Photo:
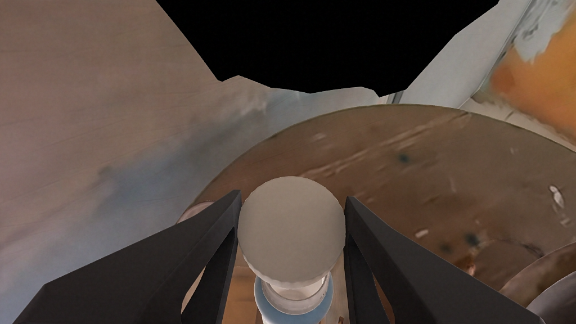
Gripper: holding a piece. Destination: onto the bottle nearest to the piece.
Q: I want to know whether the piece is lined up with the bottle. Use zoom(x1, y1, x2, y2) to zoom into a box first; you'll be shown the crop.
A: zoom(200, 124, 400, 324)
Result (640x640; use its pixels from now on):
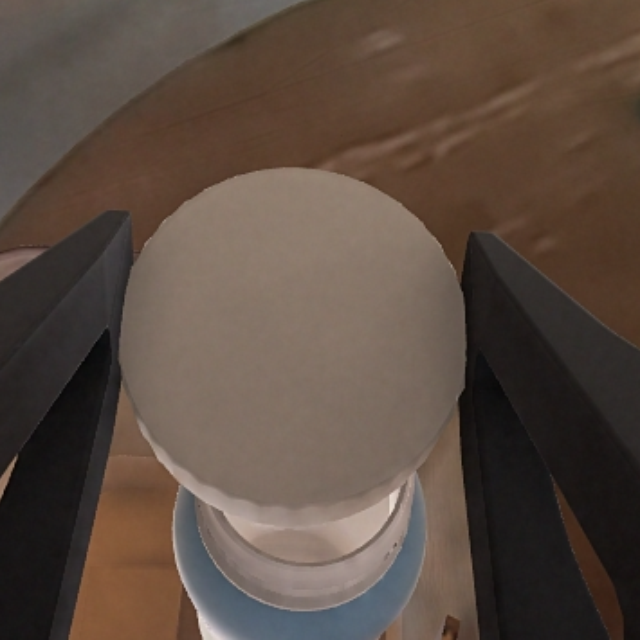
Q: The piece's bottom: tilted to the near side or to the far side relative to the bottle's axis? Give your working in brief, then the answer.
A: If it were straight, the piece would be seen about 22° from end-on
It's seen about 17° from end-on
Its top leans 22 - 17 = 5° to the near side, so its bottom points to the far side
Final answer: far side
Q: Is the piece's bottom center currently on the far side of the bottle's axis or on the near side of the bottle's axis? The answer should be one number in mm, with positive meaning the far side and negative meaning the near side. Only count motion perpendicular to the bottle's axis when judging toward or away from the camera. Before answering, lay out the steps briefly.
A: Bottom at (291, 357), bottle at (306, 460)
Gap along the axis ≈ 48.2 mm
Pushed straight on, it lands at (284, 471)
Its miss has a component of 13.5 px to the near side
Scale that way ≈ 6.13 px/mm
Offset = 13.5 / 6.13 = 2.2 mm
Final answer: -2.2
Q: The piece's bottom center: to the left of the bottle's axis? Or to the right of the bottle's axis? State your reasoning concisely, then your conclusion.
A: Bottom at (291, 357), bottle at (306, 460)
Gap along the axis ≈ 48.2 mm
Pushed straight on, it lands at (284, 471)
Its miss has a component of 21.5 px left
Scale that way ≈ 6.13 px/mm
Offset = 21.5 / 6.13 = 3.5 mm
Final answer: left
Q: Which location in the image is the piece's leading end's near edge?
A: (274, 527)
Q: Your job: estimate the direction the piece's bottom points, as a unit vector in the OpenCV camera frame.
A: [-0.01, 0.48, 0.88]
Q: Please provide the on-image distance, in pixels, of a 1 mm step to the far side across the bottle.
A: 6.1
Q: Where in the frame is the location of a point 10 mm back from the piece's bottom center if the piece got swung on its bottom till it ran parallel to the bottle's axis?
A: (293, 324)
